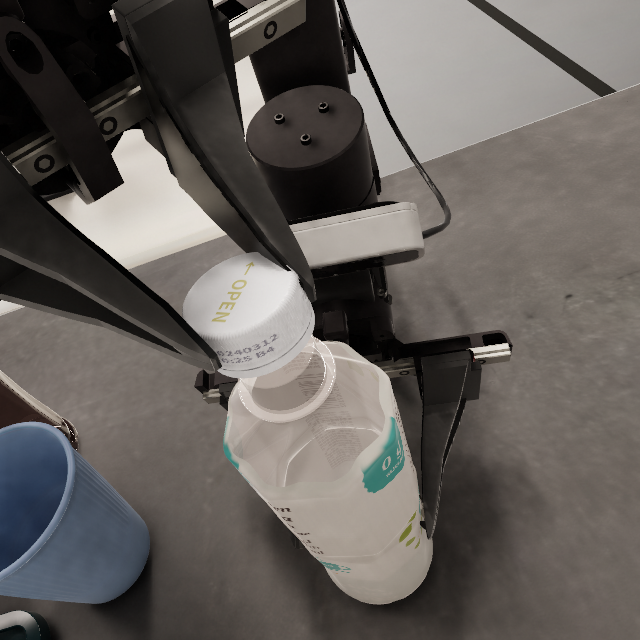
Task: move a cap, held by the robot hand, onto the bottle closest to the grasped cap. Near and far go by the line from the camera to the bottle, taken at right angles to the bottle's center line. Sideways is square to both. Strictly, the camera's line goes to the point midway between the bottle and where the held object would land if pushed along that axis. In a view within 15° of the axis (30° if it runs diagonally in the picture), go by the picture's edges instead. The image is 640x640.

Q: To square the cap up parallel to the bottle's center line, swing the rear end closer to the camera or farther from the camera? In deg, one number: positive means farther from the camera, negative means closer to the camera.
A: -6

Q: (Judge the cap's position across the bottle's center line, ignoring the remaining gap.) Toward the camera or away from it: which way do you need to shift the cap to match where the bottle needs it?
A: Away

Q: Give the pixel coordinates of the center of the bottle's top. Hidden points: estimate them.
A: (273, 350)

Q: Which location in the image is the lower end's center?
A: (260, 331)

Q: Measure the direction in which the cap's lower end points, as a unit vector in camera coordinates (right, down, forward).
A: [0.28, 0.66, 0.69]

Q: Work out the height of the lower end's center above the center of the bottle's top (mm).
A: 15.1

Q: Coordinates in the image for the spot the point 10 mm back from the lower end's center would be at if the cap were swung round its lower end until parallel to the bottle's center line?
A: (247, 308)

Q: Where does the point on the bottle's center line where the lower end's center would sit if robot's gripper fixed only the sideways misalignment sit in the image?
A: (256, 319)
